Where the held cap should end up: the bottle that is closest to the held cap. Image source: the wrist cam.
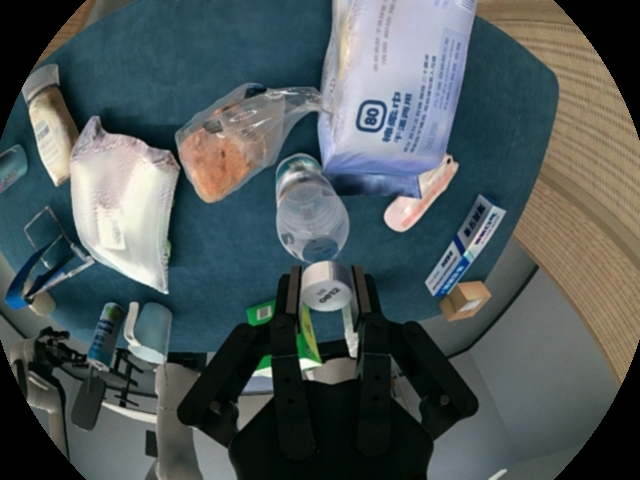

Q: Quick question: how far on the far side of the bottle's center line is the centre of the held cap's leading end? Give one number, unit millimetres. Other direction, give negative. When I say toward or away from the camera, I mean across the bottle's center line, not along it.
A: 3.3

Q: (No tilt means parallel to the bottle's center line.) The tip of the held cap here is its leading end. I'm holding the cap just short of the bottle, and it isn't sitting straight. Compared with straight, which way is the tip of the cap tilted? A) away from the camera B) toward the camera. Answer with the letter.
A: A

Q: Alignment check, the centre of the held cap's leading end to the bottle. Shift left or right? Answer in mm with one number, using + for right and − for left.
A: 1.0

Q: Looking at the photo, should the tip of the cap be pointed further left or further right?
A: It should be pointed further left.

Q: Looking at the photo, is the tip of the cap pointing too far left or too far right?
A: It's pointing too far right.
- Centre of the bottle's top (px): (324, 265)
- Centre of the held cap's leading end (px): (326, 277)
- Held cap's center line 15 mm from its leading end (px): (327, 296)
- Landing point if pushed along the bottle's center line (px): (324, 269)
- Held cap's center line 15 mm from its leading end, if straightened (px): (331, 296)
